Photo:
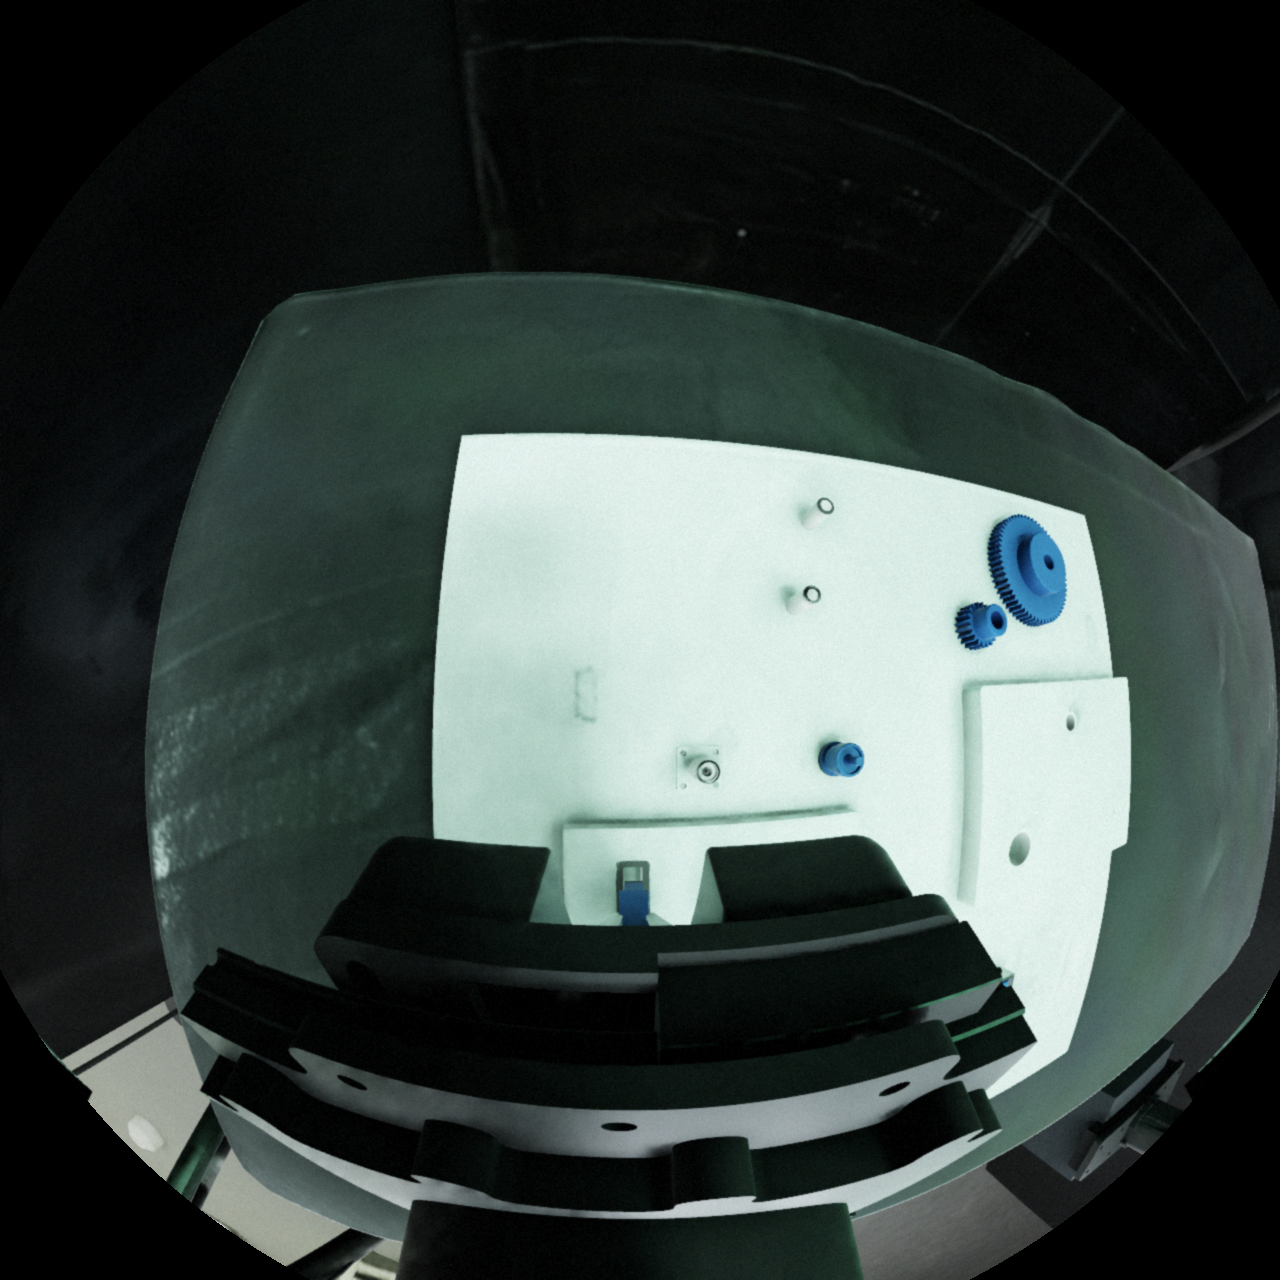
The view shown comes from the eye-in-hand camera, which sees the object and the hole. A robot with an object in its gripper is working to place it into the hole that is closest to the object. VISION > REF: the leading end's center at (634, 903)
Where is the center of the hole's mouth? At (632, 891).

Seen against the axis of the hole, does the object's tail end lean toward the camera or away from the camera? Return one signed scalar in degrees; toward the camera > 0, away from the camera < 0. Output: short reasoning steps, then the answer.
If it were straight, the object would be seen about 21° from end-on
It's seen about 28° from end-on
Its tail end leans 28 - 21 = 7° away from the camera, so its leading end points toward the camera
So: -7

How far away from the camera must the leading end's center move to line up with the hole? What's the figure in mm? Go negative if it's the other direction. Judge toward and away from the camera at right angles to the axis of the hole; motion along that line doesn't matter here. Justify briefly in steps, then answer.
Leading end at (634, 903), hole at (632, 891)
Gap along the axis ≈ 8.2 mm
Pushed straight in, it lands at (632, 896)
Its miss has a component of 4.3 px away from the camera
Scale that way ≈ 2.5 px/mm
Offset = 4.3 / 2.5 = 1.7 mm
So: -1.7

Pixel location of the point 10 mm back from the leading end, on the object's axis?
(634, 917)

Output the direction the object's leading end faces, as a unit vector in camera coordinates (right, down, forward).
[-0.01, 0.04, 1.00]

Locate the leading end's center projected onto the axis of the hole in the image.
(634, 898)

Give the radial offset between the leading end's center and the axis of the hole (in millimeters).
1.8
